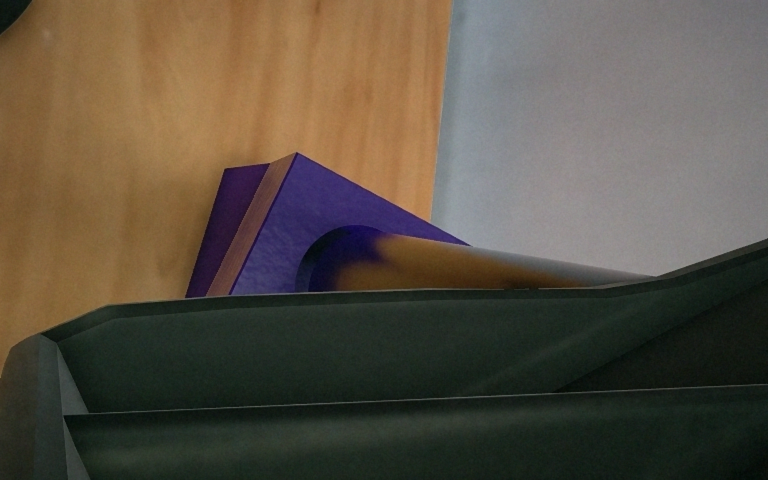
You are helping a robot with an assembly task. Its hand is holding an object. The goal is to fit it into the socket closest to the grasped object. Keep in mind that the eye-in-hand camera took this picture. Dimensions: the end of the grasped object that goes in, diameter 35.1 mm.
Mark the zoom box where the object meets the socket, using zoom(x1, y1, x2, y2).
zoom(210, 170, 500, 460)
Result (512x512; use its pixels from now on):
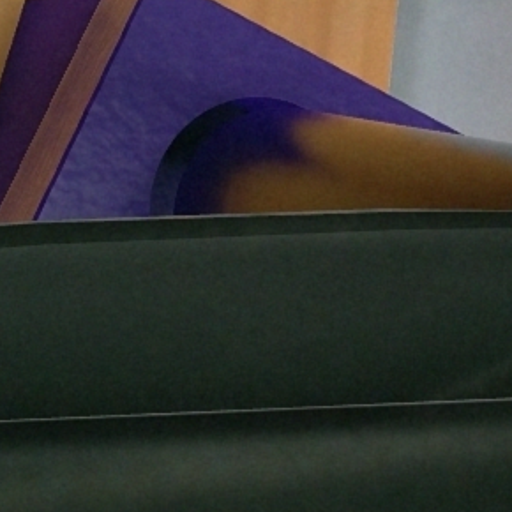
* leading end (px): (277, 215)
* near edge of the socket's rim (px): (151, 189)
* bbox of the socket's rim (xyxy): [149, 97, 361, 319]
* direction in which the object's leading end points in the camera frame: [-0.33, -0.06, 0.94]
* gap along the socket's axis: 17.8 mm
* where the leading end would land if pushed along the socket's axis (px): (243, 208)
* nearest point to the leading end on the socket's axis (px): (293, 214)
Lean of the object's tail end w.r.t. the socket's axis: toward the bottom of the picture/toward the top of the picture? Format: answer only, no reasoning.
down
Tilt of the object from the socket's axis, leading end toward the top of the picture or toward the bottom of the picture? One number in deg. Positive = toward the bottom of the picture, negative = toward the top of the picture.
-4
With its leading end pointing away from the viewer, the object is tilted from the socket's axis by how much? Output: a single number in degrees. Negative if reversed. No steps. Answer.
1
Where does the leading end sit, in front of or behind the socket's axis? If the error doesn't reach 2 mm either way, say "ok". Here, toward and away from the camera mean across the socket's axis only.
in front
